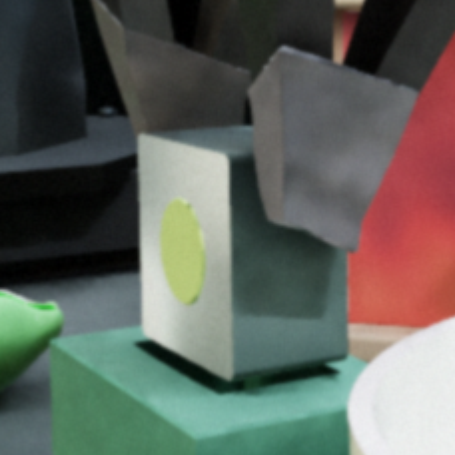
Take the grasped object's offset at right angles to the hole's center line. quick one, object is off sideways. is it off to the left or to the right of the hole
to the right
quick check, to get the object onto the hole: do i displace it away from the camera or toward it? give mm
away from the camera, 4 mm
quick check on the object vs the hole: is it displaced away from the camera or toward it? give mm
toward the camera, 4 mm
